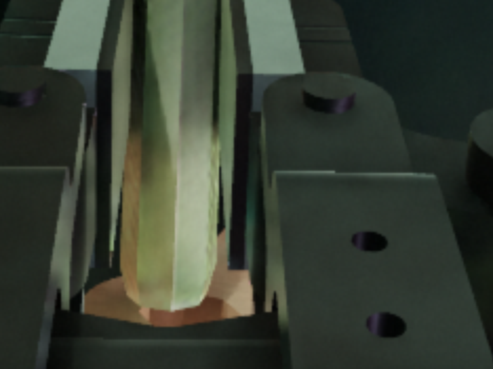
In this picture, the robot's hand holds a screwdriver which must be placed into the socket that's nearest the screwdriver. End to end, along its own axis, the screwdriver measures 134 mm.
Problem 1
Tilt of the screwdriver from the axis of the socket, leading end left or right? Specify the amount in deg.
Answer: 4° right
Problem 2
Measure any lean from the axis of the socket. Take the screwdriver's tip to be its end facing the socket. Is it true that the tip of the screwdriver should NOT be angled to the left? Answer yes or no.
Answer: no
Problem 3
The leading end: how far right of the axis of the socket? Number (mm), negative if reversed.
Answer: -3.2
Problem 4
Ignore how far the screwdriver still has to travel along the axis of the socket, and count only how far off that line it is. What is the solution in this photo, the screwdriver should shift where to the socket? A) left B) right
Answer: B
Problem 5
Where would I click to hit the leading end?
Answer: [167, 294]
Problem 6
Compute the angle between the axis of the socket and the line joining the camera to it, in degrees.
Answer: 67
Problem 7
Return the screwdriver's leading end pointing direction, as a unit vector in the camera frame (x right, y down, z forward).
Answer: [-0.03, 1.00, 0.06]
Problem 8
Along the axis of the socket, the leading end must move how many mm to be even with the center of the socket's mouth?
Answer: 2.1 mm
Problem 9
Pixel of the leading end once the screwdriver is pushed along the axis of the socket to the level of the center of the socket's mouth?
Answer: [165, 311]
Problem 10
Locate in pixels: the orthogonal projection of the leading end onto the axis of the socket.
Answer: [193, 297]
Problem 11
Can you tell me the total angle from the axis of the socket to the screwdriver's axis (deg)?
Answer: 5
